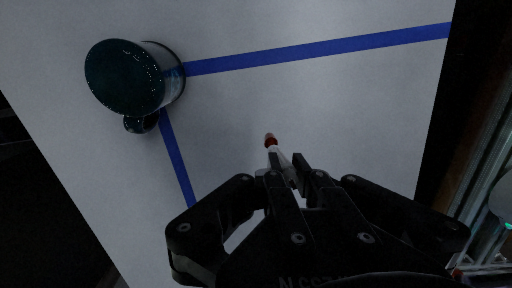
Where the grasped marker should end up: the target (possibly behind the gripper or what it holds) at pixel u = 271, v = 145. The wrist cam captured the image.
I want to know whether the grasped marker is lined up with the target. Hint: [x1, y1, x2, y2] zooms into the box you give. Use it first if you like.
[240, 80, 340, 180]
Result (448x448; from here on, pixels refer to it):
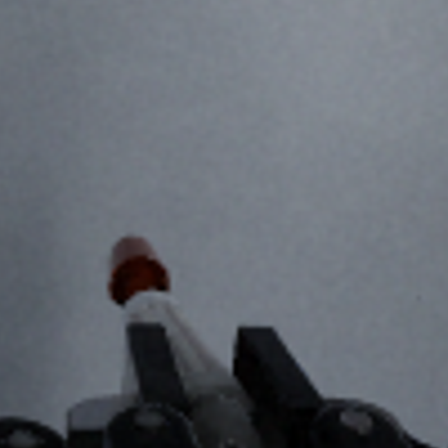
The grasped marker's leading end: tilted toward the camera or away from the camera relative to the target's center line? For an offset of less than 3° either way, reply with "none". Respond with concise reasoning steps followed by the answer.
Leading end at (151, 321)
50 mm back along its center line: (179, 370)
If it were straight, that would be at (178, 418)
The difference has a component of 43.2 px toward the camera
At about 3.87 px/mm, that's 43.2 / 3.87 = 11.2 mm
Its back end leans asin(11.2 / 50) = 13° that way, so its leading end points away from the camera
Answer: Away
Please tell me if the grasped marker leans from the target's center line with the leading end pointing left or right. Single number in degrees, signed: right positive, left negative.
-3
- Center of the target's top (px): (141, 291)
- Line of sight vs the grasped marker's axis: 14°
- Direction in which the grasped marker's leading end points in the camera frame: [-0.04, -0.18, 0.98]
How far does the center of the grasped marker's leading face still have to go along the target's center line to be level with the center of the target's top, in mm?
Hard to tell from this far: about 10 to 37 mm. A closer look would help.
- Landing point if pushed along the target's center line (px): (142, 290)
